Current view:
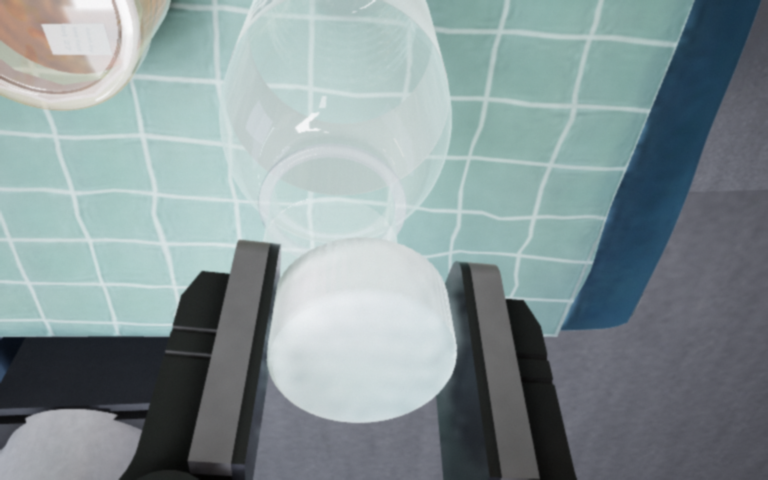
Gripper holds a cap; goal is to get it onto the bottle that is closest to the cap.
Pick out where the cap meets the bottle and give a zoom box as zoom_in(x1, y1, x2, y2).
zoom_in(200, 140, 490, 430)
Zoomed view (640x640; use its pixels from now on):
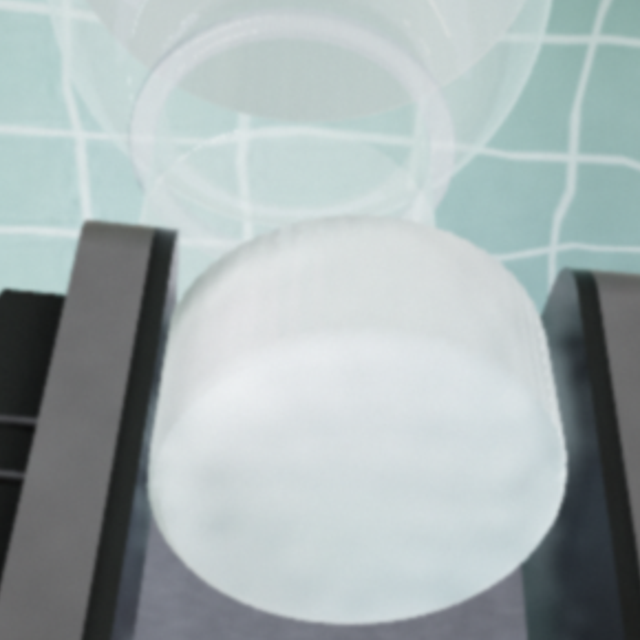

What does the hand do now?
Tilt the cap's rear end 4° away from the camera, pivoting on its leading end. Move the cap 5.8 mm left. Then slide it straight on.

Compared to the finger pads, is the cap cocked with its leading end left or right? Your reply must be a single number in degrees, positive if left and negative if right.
1
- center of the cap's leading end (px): (355,367)
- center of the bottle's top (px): (288,246)
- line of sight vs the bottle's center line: 42°
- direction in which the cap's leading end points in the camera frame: [-0.05, -0.59, 0.81]
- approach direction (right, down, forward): [-0.04, -0.65, 0.76]
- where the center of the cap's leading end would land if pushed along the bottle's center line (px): (354,244)
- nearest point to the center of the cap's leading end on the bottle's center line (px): (282,370)
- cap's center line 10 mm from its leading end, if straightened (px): (355,467)
